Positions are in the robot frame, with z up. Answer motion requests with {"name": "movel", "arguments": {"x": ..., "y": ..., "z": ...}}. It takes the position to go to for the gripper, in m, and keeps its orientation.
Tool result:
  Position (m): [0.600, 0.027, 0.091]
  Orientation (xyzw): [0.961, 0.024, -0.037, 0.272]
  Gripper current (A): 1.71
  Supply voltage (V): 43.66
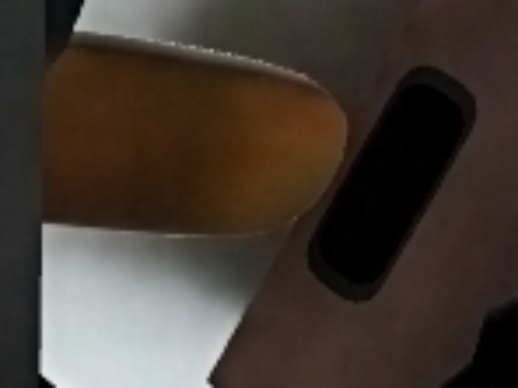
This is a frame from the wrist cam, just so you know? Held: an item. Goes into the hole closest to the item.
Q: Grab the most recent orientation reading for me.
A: [0.961, 0.024, -0.037, 0.272]
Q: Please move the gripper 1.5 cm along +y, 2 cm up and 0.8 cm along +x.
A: {"name": "movel", "arguments": {"x": 0.608, "y": 0.042, "z": 0.111}}
